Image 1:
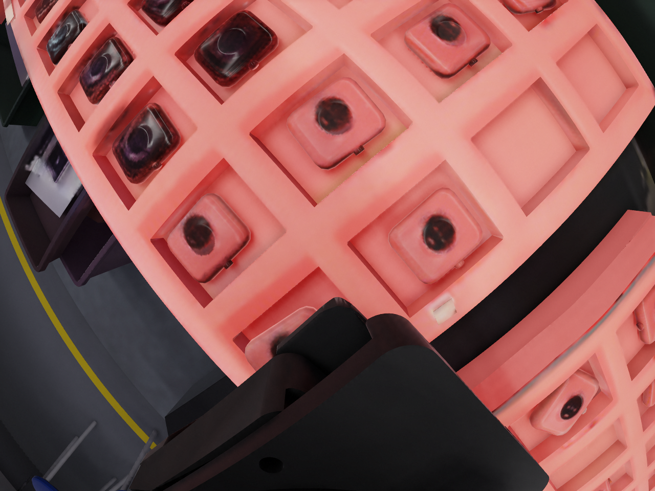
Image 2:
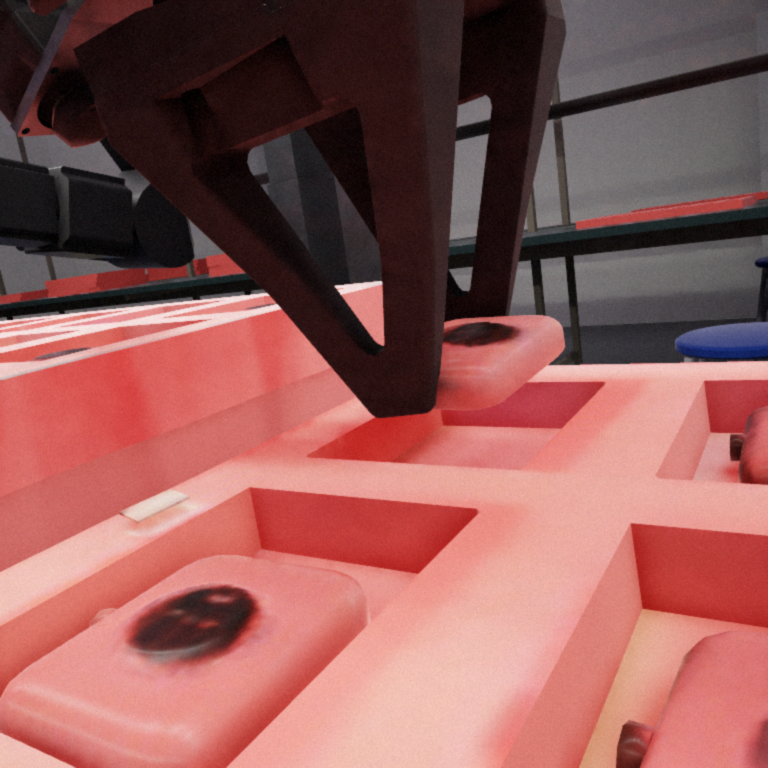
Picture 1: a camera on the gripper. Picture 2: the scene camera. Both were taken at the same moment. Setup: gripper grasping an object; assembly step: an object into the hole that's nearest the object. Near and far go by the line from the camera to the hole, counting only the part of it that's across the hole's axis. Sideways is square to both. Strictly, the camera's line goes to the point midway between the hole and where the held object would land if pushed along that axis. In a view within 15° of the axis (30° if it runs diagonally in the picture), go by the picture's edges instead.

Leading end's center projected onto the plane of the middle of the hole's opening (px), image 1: (299, 344)
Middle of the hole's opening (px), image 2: (467, 416)
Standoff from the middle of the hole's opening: 8.7 mm
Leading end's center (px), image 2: (468, 376)
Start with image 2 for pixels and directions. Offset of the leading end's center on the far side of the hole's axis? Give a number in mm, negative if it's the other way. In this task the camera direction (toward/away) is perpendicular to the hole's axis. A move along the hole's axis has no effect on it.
2.8
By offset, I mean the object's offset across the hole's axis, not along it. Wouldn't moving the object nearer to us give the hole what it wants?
Yes
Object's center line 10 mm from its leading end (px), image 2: (460, 334)
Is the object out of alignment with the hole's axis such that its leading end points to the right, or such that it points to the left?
Right
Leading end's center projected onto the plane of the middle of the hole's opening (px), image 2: (472, 412)
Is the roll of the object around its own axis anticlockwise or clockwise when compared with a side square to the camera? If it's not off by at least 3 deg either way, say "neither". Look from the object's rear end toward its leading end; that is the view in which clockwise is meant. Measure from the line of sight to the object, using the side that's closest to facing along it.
Clockwise
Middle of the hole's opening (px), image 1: (304, 340)
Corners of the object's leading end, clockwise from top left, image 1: (241, 345), (311, 299), (353, 356), (284, 397)
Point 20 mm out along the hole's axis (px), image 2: (457, 330)
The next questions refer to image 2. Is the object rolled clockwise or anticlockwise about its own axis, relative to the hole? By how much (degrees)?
Clockwise, 6.4 deg
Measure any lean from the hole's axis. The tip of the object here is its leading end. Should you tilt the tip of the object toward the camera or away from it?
toward
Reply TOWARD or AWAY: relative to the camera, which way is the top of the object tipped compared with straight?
TOWARD
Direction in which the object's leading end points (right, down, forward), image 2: [0.21, 0.94, 0.29]
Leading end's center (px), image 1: (296, 351)
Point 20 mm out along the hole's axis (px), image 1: (297, 359)
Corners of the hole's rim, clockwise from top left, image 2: (302, 457), (435, 383), (608, 381), (521, 470)
